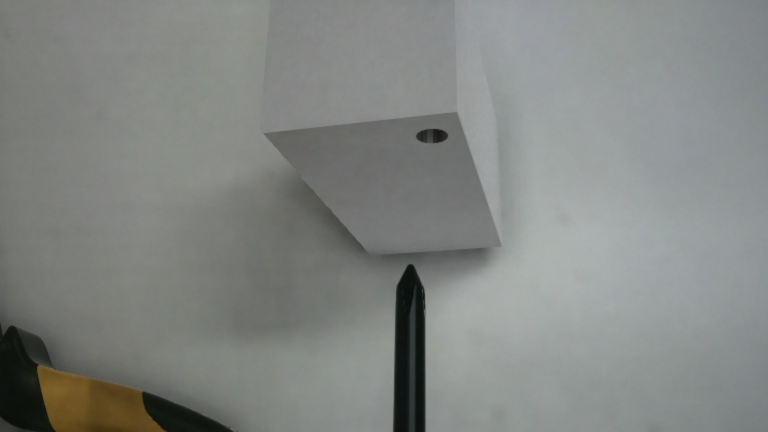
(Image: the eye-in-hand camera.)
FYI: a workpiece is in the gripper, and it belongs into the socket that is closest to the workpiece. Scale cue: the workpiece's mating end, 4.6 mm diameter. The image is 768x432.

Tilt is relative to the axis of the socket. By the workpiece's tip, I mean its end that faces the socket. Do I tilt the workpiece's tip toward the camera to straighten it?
Yes.

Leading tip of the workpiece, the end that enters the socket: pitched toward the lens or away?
Away

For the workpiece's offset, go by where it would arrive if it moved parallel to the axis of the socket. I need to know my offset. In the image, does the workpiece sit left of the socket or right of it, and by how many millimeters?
Left of it, 3.6 mm

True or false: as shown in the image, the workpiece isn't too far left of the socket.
False

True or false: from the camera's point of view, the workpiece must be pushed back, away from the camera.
True

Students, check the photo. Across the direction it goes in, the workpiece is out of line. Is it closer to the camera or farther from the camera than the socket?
Closer

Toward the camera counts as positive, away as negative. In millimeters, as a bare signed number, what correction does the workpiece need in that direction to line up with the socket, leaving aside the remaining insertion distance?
-2.2
